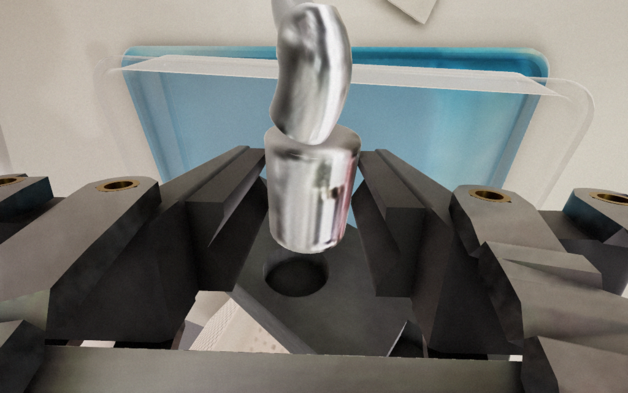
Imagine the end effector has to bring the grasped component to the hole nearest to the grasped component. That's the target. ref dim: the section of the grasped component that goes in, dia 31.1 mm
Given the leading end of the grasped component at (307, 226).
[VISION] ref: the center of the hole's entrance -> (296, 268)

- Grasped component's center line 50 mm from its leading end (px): (315, 105)
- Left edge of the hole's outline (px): (263, 266)
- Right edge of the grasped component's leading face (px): (344, 228)
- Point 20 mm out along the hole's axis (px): (297, 238)
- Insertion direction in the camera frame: [-0.07, 0.82, 0.57]
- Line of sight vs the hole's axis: 41°
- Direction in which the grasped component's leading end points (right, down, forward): [-0.06, 0.82, 0.57]
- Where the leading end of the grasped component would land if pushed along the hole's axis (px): (303, 277)
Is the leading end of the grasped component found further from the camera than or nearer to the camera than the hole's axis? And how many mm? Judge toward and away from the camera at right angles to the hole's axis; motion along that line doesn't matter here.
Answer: Nearer, 5.5 mm
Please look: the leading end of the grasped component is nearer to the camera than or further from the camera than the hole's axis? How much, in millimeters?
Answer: Nearer, 5.5 mm
